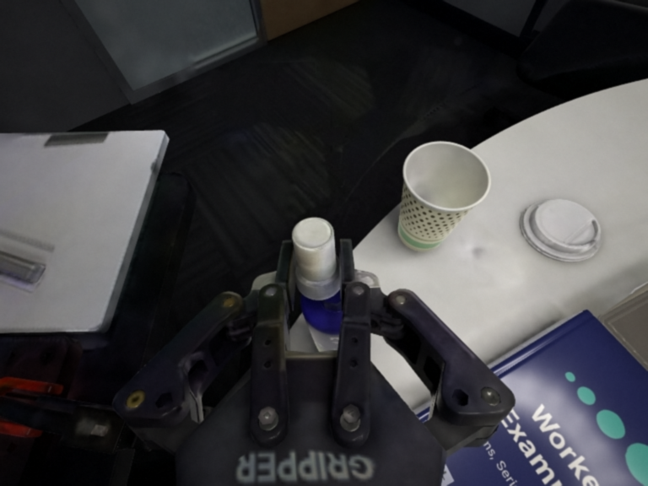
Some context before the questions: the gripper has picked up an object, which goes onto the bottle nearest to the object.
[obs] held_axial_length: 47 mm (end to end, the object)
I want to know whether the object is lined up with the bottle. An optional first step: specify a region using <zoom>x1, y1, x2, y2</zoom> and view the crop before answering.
<zoom>260, 190, 400, 330</zoom>
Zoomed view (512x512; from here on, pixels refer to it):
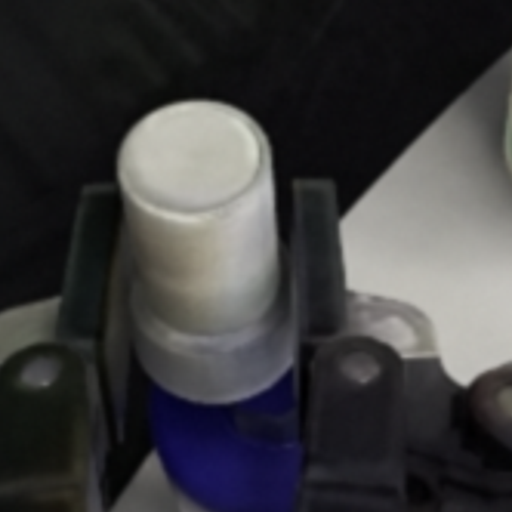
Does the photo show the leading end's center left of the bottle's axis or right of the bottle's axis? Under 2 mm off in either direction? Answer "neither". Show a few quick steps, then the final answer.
Leading end at (217, 328), bottle at (269, 365)
Gap along the axis ≈ 21.6 mm
Pushed straight on, it lands at (225, 372)
Its miss has a component of 45.2 px left
Scale that way ≈ 5.33 px/mm
Offset = 45.2 / 5.33 = 8.5 mm
Answer: left
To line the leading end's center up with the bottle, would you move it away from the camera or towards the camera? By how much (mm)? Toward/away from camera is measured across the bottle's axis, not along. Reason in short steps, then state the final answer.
Leading end at (217, 328), bottle at (269, 365)
Gap along the axis ≈ 21.6 mm
Pushed straight on, it lands at (225, 372)
Its miss has a component of 1.5 px towards the camera
Scale that way ≈ 5.05 px/mm
Offset = 1.5 / 5.05 = 0.3 mm
Answer: away, 0.3 mm
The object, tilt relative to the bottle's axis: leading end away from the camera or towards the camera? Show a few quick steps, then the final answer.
Leading end at (217, 328)
30 mm back along its center line: (203, 226)
If it were straight, that would be at (204, 251)
The difference has a component of 25.4 px away from the camera
At about 5.99 px/mm, that's 25.4 / 5.99 = 4.2 mm
Its top leans asin(4.2 / 30) = 8° that way, so its leading end points towards the camera
Answer: towards
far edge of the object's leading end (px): (210, 258)
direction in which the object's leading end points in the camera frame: [0.06, 0.60, 0.80]
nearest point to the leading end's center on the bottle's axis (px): (266, 320)
